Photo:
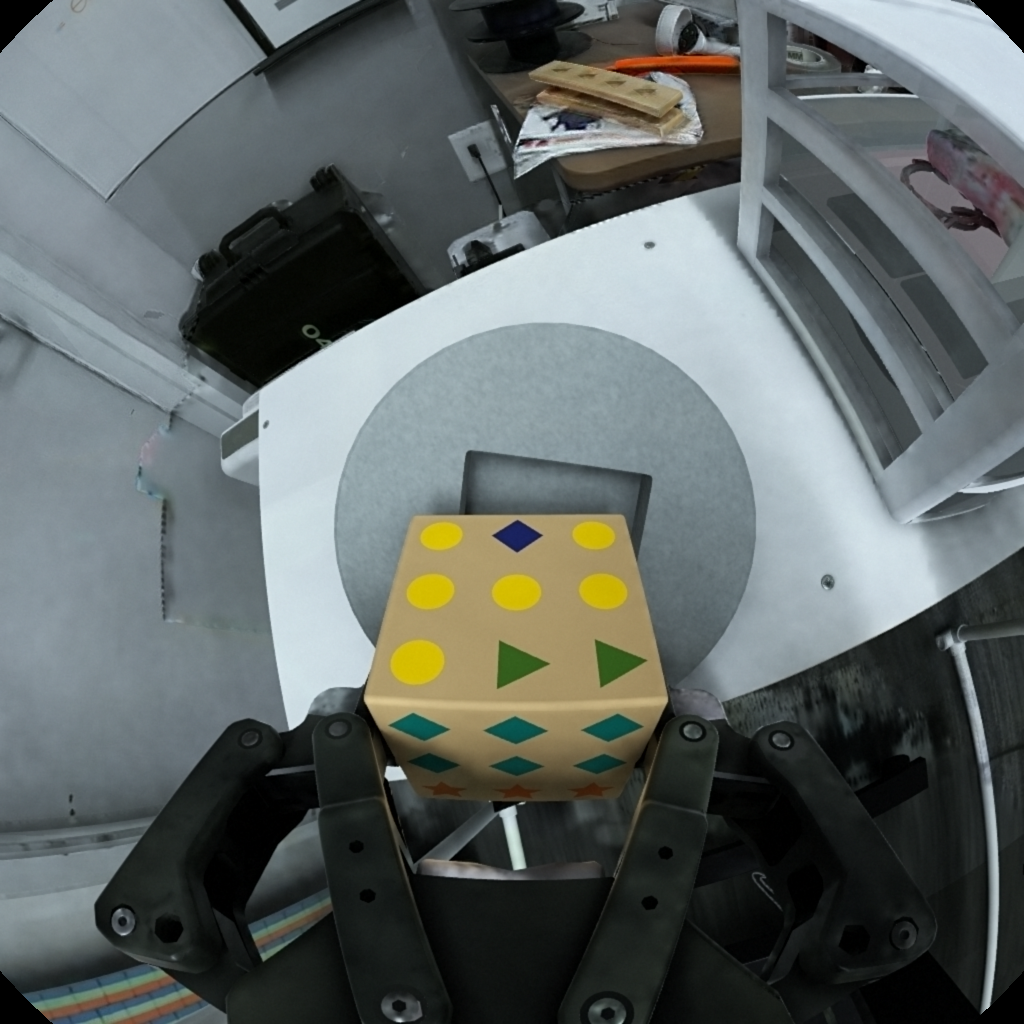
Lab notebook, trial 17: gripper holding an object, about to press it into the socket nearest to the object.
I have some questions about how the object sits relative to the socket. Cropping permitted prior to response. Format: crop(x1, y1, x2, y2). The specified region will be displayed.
crop(250, 320, 770, 840)
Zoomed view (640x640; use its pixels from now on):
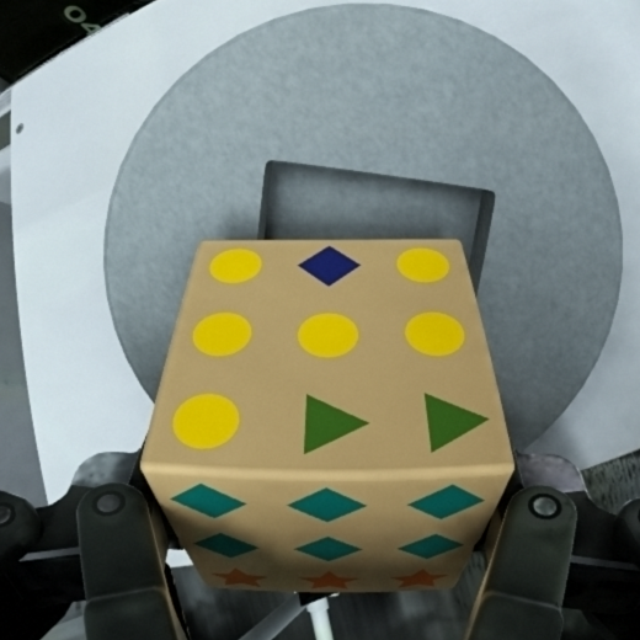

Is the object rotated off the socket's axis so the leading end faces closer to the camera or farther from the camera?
Closer

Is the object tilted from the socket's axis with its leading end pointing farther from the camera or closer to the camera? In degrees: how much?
24.3 deg closer

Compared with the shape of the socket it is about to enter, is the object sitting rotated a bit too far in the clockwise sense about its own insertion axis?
No

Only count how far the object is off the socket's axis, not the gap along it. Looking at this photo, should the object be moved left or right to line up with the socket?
It should be moved right.

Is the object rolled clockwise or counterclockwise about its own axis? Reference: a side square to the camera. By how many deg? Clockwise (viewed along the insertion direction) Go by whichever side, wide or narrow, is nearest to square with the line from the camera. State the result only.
1.0 deg counterclockwise

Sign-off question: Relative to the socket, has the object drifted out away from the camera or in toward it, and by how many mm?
Out away from the camera, 6.5 mm

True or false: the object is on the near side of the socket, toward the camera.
False
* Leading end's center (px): [330, 328]
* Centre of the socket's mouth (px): [366, 286]
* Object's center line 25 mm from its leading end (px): [330, 410]
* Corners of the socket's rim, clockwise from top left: [265, 159], [496, 191], [453, 397], [244, 372]
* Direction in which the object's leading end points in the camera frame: [0.02, -0.61, 0.80]
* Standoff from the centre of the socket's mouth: 14.0 mm
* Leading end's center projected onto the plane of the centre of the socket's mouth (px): [332, 309]
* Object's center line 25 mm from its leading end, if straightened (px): [327, 373]
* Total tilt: 24.3 deg
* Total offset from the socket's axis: 11.2 mm
